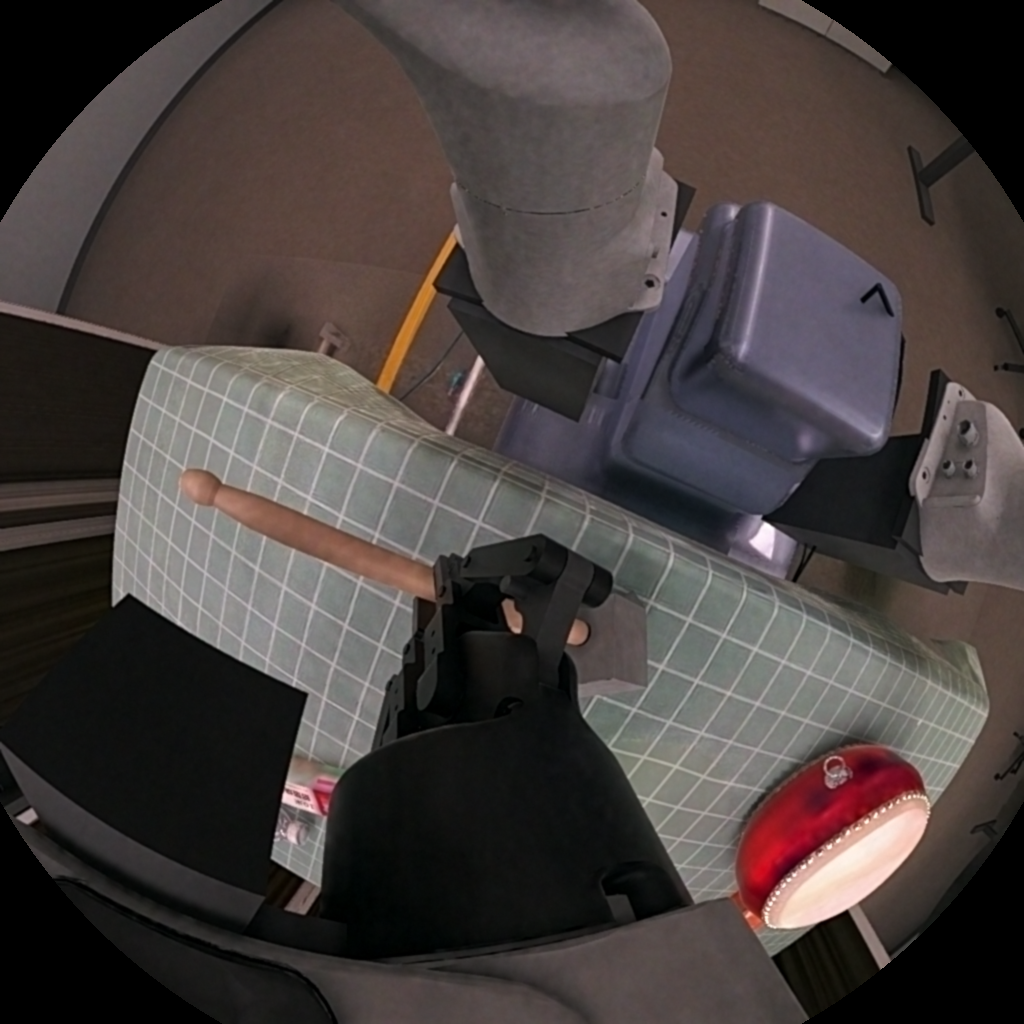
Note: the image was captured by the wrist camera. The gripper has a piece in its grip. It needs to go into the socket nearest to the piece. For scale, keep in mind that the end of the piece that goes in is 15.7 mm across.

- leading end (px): [581, 633]
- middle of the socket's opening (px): [581, 633]
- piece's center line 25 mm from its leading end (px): [553, 625]
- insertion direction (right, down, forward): [0.76, 0.44, 0.48]
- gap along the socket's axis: 2.1 mm
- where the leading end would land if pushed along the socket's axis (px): [583, 634]
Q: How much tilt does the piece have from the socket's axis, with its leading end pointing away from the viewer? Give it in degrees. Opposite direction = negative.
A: 2
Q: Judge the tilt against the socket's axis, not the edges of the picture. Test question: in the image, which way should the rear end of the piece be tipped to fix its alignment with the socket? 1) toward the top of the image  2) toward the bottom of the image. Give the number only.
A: 1
